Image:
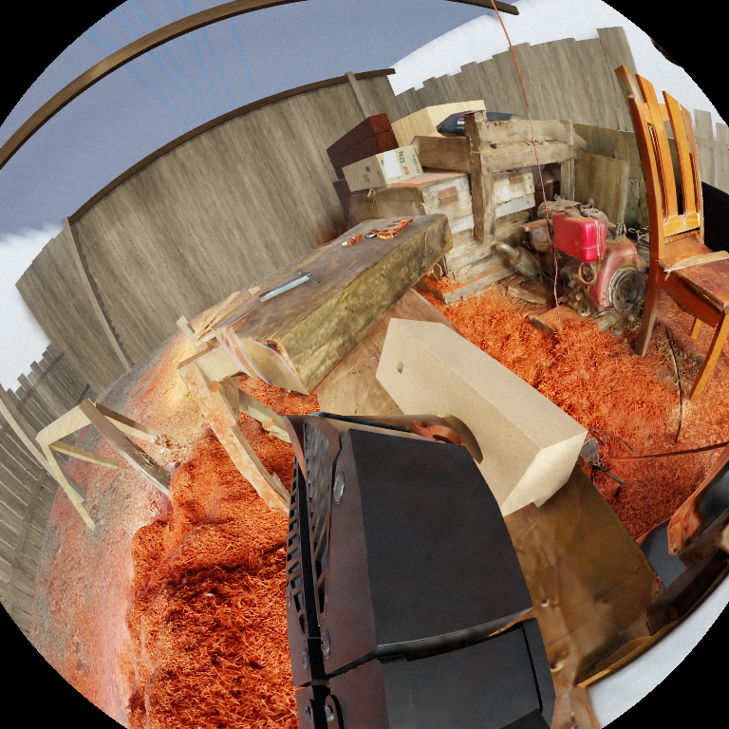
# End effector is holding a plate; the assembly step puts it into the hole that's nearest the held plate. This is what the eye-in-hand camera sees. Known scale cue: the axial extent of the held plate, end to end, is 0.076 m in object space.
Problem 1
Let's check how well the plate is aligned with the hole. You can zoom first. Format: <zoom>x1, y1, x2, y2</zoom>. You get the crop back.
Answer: <zoom>230, 310, 550, 630</zoom>
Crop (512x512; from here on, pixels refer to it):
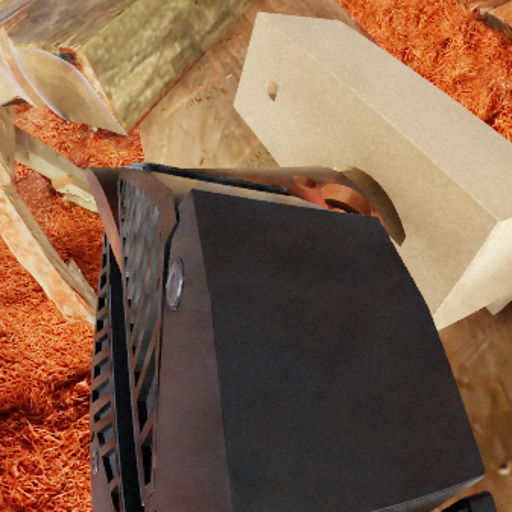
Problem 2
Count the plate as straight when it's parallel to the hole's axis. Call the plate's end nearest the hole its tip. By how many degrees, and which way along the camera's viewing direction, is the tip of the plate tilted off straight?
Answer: 8.6° away from the camera
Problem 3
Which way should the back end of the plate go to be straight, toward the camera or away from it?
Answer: Away from the camera, by 8.6°.
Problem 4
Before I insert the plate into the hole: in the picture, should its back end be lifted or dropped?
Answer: Dropped
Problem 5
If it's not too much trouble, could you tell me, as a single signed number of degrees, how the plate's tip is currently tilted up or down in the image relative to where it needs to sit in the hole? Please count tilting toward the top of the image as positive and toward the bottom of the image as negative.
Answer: -1.9°
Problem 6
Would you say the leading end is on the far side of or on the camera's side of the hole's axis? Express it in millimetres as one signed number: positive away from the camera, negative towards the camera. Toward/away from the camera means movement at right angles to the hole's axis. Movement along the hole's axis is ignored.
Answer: -5
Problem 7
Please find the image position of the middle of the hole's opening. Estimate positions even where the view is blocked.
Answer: (370, 194)
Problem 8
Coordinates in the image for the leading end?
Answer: (355, 196)
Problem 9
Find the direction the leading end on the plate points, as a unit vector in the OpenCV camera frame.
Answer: [0.84, 0.09, 0.54]
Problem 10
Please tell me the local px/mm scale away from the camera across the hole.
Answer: 2.1
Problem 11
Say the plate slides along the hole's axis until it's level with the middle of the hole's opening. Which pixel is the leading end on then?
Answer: (382, 192)
